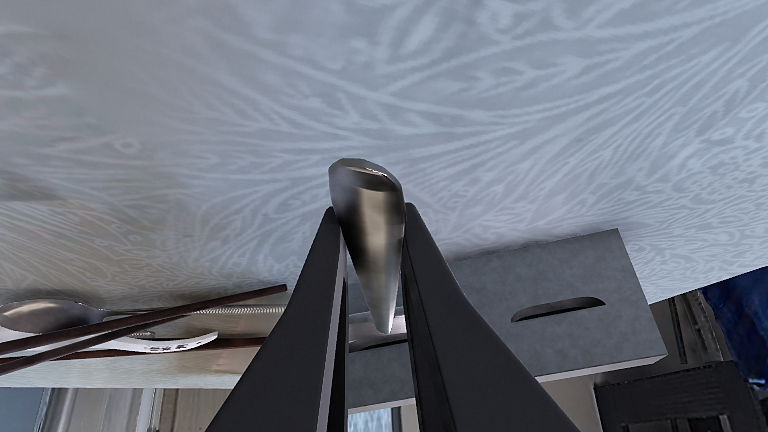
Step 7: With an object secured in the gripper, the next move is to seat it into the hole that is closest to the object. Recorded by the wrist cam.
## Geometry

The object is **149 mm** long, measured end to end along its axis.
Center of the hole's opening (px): [384, 340]
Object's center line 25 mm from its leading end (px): [381, 326]
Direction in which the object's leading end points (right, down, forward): [0.02, 0.38, 0.93]
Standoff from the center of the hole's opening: 7.2 mm
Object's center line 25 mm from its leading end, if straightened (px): [369, 323]

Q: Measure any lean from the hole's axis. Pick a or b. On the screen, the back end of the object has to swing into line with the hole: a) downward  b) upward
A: b

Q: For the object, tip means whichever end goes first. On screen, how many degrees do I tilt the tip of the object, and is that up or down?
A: 4°, down

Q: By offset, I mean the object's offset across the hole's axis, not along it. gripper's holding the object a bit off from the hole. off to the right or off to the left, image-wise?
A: to the right

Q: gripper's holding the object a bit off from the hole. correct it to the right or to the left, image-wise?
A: to the left

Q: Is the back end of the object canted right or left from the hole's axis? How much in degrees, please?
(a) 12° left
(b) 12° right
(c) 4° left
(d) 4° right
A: b
